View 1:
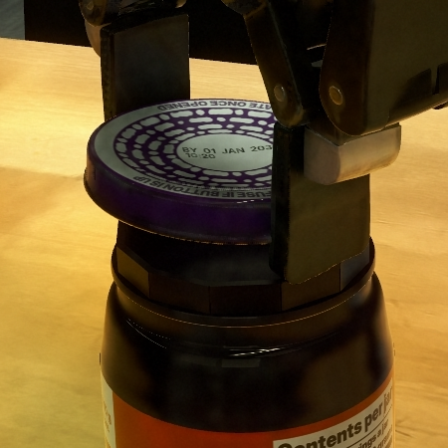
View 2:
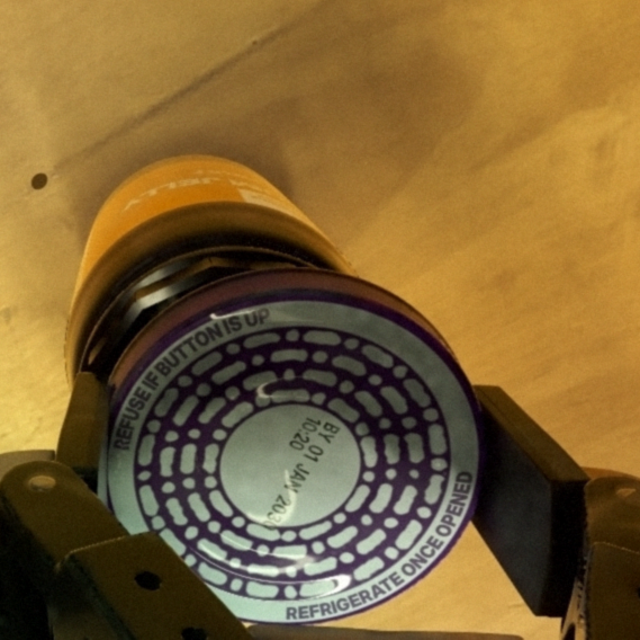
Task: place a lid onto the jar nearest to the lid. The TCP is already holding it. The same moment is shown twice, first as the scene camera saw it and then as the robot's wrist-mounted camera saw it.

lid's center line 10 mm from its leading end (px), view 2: [291, 473]
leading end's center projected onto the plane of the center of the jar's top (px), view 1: [227, 212]
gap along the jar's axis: 0.7 cm
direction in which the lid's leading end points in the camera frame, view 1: [-0.03, 0.90, 0.43]
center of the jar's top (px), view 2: [238, 418]
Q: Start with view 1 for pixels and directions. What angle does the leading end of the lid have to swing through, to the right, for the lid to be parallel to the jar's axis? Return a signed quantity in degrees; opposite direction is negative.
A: 5.1
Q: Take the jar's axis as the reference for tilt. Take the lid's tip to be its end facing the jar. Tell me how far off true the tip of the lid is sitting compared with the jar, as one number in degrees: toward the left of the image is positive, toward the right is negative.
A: 5.1°
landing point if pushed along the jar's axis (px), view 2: [275, 423]
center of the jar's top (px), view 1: [241, 224]
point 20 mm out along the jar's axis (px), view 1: [238, 146]
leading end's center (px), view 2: [282, 441]
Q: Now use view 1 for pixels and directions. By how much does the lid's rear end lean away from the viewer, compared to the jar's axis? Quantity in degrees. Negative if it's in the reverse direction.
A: 2.2
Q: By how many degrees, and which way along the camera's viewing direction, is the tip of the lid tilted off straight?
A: 2.2° toward the camera
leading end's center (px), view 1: [226, 184]
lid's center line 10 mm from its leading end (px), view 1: [228, 144]
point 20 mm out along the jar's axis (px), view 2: [253, 469]
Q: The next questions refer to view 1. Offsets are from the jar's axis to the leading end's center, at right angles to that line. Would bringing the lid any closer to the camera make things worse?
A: No
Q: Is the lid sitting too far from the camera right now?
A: Yes
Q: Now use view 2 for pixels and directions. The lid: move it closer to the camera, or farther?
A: Closer
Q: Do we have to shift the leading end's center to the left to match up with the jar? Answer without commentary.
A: yes
